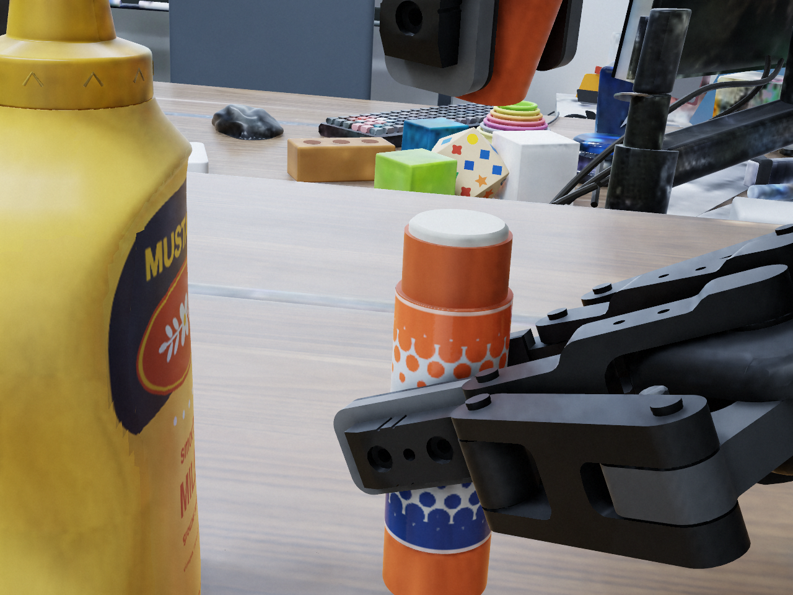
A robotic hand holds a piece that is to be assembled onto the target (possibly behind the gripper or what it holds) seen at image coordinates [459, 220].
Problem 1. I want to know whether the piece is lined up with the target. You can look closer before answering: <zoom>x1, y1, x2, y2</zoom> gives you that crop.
<zoom>320, 0, 610, 290</zoom>
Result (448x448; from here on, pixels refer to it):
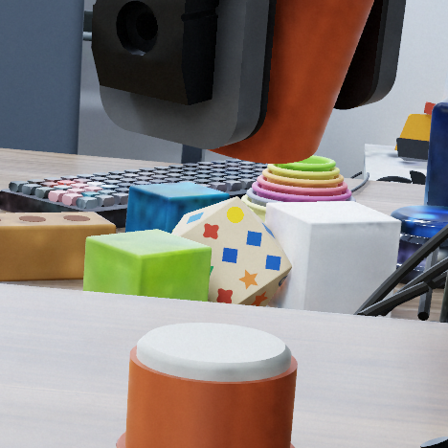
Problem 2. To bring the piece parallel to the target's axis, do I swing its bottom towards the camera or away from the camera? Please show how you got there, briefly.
If it were straight, the piece would be seen about 82° from end-on
It's seen about 68° from end-on
Its top leans 82 - 68 = 14° towards the camera, so its bottom points away from the camera
So: Towards
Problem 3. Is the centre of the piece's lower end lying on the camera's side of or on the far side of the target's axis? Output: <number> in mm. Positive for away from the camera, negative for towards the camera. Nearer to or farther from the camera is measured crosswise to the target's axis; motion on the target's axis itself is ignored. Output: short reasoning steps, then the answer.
Bottom at (225, 114), target at (215, 341)
Gap along the axis ≈ 33.0 mm
Pushed straight on, it lands at (208, 343)
Its miss has a component of 2.3 px towards the camera
Scale that way ≈ 1.84 px/mm
Offset = 2.3 / 1.84 = 1.2 mm
So: -1.2
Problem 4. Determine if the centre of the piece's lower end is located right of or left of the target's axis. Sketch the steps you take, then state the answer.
Bottom at (225, 114), target at (215, 341)
Gap along the axis ≈ 33.0 mm
Pushed straight on, it lands at (208, 343)
Its miss has a component of 6.6 px left
Scale that way ≈ 6.83 px/mm
Offset = 6.6 / 6.83 = 1.0 mm
So: Left
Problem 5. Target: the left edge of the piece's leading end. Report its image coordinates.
(131, 86)
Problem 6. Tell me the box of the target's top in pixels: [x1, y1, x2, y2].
[138, 320, 292, 363]
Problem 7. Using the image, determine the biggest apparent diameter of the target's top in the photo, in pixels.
155 px
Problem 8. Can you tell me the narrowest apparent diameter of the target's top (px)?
42 px
